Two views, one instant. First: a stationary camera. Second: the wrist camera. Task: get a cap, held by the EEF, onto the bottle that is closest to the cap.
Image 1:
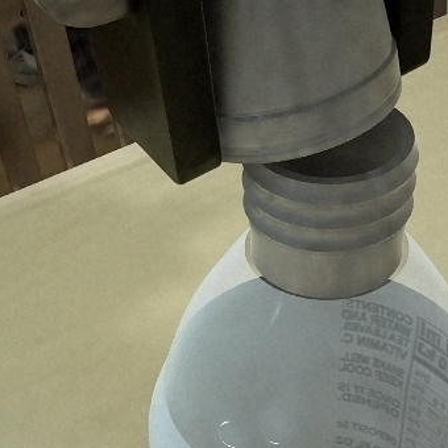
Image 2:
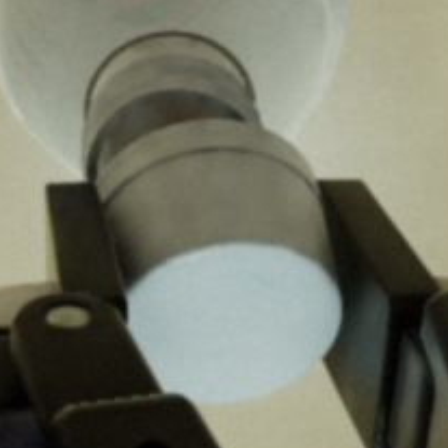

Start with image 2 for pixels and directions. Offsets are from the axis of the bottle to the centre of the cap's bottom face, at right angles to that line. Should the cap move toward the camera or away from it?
toward
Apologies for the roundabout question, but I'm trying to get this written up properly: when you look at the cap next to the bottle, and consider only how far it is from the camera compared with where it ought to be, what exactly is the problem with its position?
It's too far from the camera
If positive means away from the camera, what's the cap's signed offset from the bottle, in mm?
+5.1 mm
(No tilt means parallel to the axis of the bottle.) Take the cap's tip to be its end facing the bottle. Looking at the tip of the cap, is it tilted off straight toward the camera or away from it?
Toward
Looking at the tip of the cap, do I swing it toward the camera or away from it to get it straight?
Away
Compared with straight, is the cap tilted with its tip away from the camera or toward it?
It's tilted with its tip toward the camera.
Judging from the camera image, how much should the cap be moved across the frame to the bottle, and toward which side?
3.1 mm toward the left
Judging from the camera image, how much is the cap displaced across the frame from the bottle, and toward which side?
3.1 mm toward the right
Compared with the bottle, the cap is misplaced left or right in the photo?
Right
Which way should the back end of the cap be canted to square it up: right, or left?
It should be canted left.
